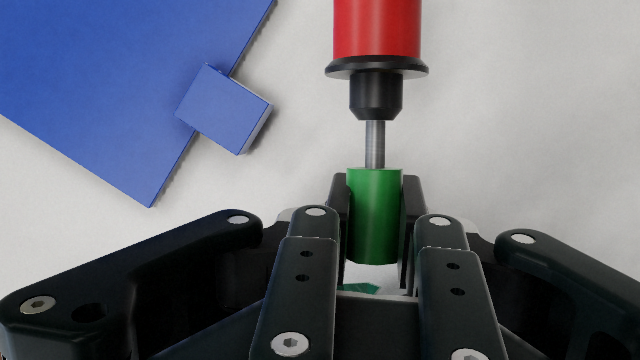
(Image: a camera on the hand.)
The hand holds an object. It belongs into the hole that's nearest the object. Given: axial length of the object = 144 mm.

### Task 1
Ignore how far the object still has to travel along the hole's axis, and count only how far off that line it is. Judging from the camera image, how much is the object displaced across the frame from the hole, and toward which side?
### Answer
10.2 mm toward the right
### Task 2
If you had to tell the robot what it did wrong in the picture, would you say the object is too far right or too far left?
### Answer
I'd say it's too far right.
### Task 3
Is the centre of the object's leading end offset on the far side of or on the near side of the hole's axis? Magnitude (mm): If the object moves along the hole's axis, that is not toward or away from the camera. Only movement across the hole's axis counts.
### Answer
4.6 mm to the near side
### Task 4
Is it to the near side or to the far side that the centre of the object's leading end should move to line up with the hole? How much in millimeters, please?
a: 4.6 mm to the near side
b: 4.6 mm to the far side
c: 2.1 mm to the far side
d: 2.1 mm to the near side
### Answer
b
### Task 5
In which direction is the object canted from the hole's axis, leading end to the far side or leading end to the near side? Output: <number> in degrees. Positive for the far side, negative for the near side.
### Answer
1
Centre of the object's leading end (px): (373, 259)
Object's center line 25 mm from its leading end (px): (374, 177)
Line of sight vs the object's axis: 77°
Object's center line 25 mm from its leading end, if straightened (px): (361, 178)
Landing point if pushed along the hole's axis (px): (378, 292)
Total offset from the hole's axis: 11.2 mm
